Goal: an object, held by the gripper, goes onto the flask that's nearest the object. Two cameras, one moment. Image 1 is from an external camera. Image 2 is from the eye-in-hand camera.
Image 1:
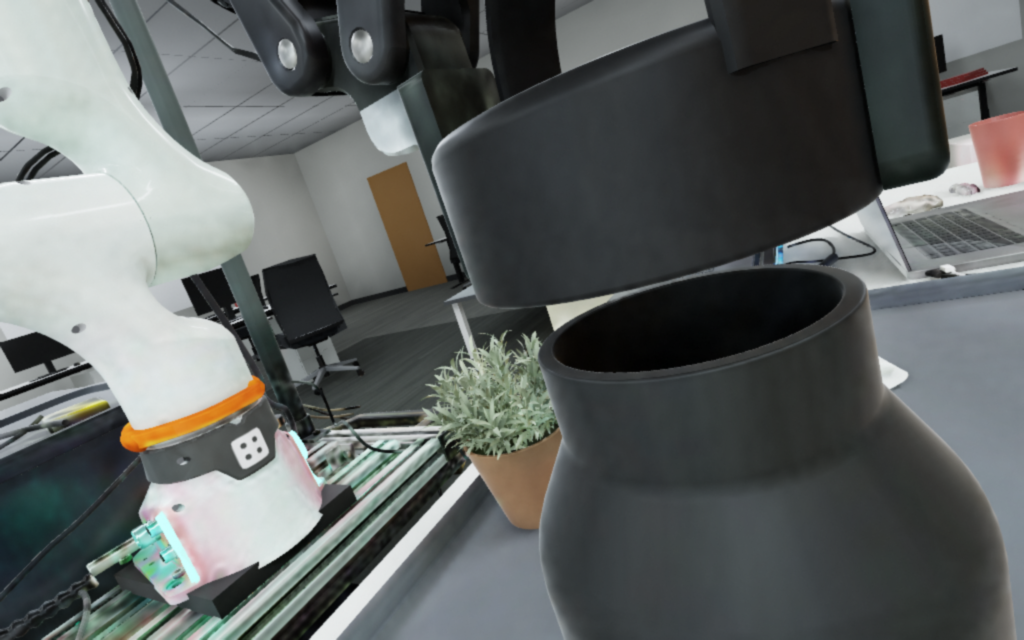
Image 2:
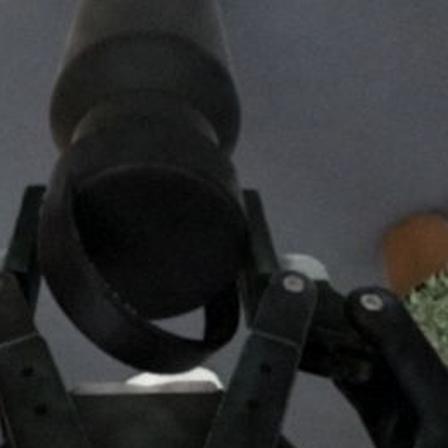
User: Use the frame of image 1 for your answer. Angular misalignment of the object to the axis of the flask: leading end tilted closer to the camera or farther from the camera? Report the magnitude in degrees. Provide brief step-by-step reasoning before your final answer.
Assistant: If it were straight, the object would be seen about 81° from end-on
It's seen about 82° from end-on
Its rear end leans 82 - 81 = 1° farther from the camera, so its leading end points closer to the camera
Final answer: 1° closer
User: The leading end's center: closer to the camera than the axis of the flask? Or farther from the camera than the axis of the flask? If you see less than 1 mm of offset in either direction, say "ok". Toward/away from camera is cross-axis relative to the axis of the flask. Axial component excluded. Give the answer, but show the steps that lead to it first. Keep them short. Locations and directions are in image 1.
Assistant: Image 1: leading end at [657, 242], flask at [683, 312]
Image 2: leading end at [145, 199], flask at [144, 182]
Let g be the gap along the axis, d the offset away from image 1's camera, and s the offset to the right in image 1
s ≈ -1.4 mm
In image 1 it looks 11.8 mm out along the axis: 0.96 g + 0.29 d = 11.8
In image 2 it looks 5.2 mm out along the axis: 0.6 g + 0.76 d + 0.26 s = 5.2
Solving: g = 13.2 mm, d = -3.1 mm
Final answer: closer
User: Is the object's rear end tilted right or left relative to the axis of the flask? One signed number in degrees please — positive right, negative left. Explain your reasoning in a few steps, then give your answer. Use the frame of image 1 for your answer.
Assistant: Leading end at [657, 242]
30 mm back along its center line: [605, 47]
If it were straight, that would be at [607, 46]
The difference has a component of 2.3 px left
At about 7.16 px/mm, that's 2.3 / 7.16 = 0.3 mm
Its rear end leans asin(0.3 / 30) = 1° that way, so its leading end points right
Final answer: -1
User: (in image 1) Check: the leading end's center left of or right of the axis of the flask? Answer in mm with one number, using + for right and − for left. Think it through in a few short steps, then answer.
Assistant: Leading end at [657, 242], flask at [683, 312]
Gap along the axis ≈ 13.3 mm
Pushed straight on, it lands at [676, 320]
Its miss has a component of 8.7 px left
Scale that way ≈ 6.27 px/mm
Offset = 8.7 / 6.27 = 1.4 mm
Final answer: -1.4
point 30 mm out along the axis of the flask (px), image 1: [639, 134]
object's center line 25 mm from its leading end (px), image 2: [145, 255]
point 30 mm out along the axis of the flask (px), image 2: [143, 244]
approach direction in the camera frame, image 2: [-0.05, -0.54, 0.84]
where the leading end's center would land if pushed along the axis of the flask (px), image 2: [145, 174]
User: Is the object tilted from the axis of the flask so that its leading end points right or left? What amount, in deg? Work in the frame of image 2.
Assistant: 1° left
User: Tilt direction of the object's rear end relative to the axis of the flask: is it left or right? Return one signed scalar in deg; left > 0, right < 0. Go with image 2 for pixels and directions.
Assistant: -1
